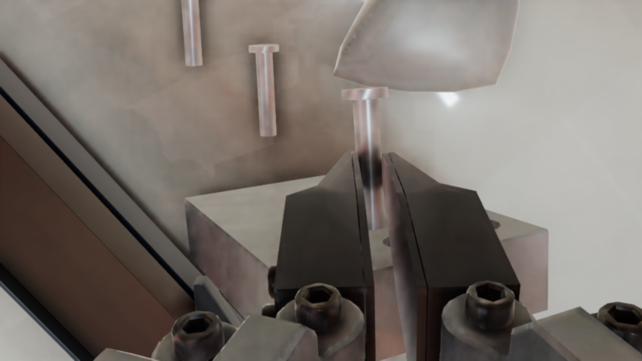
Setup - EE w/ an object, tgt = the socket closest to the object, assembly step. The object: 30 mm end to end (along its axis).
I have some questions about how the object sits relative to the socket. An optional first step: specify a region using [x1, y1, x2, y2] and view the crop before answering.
[310, 80, 510, 280]
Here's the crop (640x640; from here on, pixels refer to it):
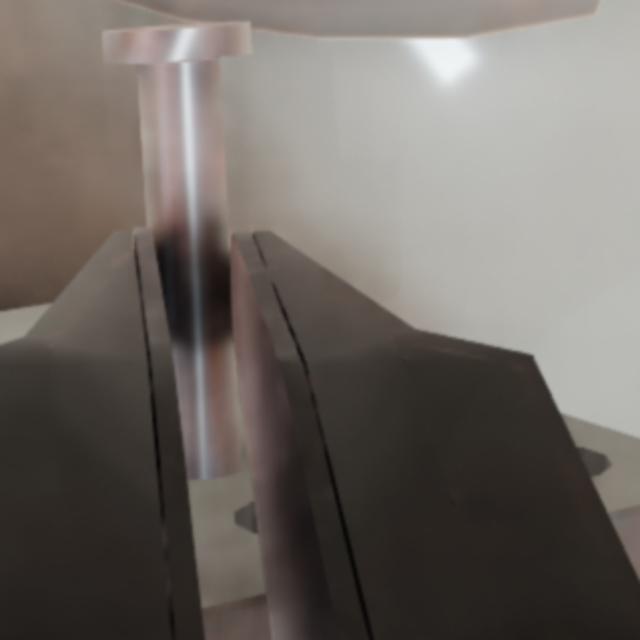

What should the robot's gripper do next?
Tilt the object's back end 3° closer to the camera, pivoting on its leading end. Shift the object 6.8 mm right and 2.2 mm farther from the camera. Then slide it straight in.
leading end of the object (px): (201, 469)
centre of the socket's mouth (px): (304, 515)
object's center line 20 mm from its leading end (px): (185, 178)
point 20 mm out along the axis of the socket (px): (292, 231)
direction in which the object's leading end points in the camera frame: [0.07, 0.98, 0.17]
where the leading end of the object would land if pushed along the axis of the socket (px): (204, 528)
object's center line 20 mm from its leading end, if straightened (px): (187, 179)
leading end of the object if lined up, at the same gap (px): (301, 456)
